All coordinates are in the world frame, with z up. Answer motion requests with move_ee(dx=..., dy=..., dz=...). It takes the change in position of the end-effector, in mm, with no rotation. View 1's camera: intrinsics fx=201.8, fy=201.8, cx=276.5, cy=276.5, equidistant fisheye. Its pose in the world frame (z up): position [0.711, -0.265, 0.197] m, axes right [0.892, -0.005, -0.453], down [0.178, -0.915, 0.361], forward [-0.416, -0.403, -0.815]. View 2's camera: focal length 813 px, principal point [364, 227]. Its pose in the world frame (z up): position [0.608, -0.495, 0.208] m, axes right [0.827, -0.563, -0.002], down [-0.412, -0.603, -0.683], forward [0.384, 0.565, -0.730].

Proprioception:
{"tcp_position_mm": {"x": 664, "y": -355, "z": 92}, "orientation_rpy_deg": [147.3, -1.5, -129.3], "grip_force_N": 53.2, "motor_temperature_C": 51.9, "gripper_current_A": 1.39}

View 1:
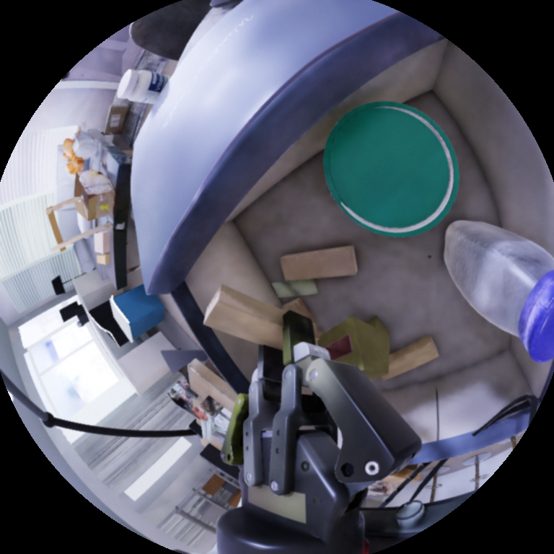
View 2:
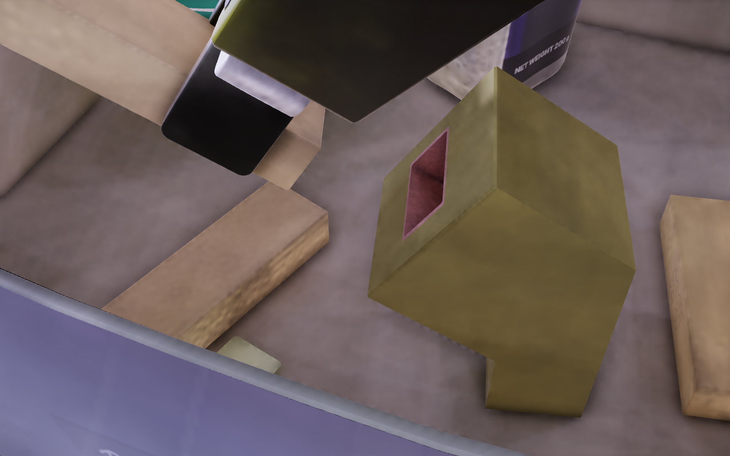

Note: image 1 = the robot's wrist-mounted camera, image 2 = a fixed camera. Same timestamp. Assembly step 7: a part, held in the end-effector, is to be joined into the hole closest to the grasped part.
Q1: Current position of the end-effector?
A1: {"x": 664, "y": -355, "z": 92}

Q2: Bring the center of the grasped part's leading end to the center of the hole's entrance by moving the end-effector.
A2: move_ee(dx=24, dy=-15, dz=-15)

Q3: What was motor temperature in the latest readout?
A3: 51.9 C

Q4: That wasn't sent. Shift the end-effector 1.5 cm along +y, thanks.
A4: move_ee(dx=0, dy=15, dz=0)
